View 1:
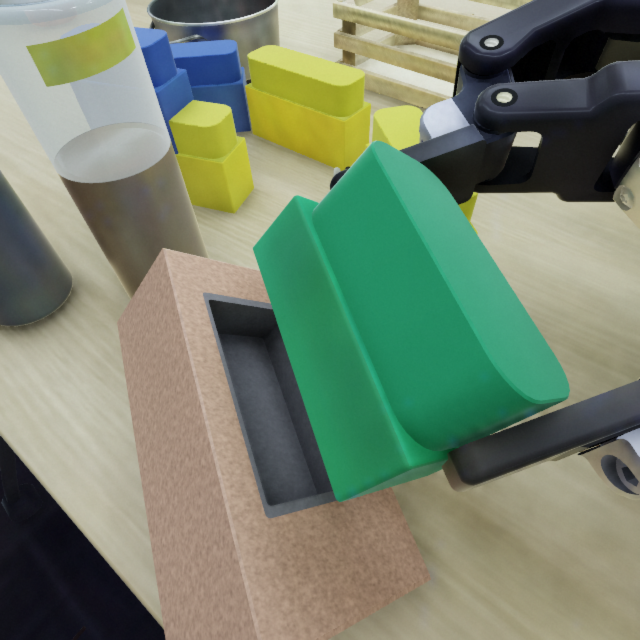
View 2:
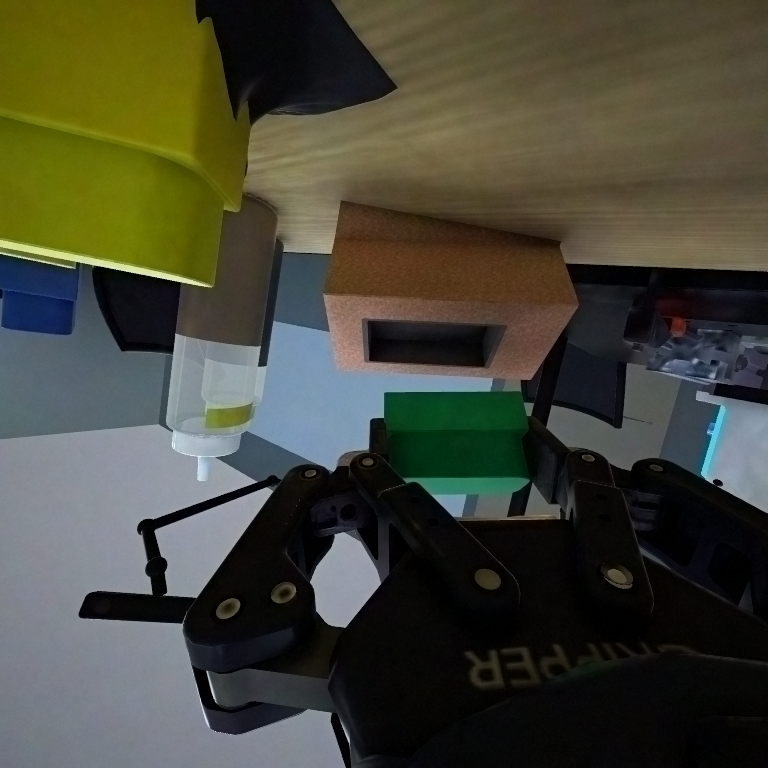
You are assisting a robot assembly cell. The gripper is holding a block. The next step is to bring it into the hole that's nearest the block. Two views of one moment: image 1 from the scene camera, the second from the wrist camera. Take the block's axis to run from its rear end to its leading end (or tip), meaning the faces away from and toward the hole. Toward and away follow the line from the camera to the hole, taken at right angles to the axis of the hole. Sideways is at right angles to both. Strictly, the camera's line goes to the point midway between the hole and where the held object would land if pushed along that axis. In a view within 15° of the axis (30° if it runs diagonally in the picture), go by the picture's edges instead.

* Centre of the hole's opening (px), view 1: [279, 389]
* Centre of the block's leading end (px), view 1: [338, 356]
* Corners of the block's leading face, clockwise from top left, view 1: [251, 245], [338, 266], [429, 475], [337, 503]
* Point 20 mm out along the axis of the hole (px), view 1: [319, 353]
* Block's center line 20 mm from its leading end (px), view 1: [396, 311]
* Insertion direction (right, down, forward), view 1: [-0.61, 0.59, 0.53]
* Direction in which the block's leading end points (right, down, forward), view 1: [-0.60, 0.54, 0.58]
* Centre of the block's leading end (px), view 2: [447, 407]
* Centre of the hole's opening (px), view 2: [430, 345]
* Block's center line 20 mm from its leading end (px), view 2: [452, 445]
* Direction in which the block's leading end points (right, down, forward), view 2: [-0.01, -0.86, 0.51]
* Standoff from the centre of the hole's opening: 31.8 mm
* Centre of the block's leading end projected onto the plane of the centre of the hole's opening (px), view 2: [445, 356]
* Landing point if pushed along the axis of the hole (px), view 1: [266, 418]
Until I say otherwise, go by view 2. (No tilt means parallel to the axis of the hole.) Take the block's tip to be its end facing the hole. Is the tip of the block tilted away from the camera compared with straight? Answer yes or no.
no
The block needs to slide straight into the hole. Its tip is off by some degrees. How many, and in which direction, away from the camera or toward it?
3 degrees, toward the camera.
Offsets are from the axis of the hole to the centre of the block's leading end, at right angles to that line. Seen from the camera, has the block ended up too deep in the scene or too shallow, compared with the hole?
Too deep
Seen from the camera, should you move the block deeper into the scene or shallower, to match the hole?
Shallower
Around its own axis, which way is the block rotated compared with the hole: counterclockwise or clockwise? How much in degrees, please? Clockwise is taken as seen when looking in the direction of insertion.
1° counterclockwise
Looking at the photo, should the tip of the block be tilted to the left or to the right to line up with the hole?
To the right.
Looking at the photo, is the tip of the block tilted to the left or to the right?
To the left.
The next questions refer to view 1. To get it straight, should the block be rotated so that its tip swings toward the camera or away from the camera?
Toward the camera
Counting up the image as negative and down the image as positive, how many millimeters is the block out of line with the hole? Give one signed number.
+3.8 mm
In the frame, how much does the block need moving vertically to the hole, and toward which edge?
3.8 mm, toward the top edge
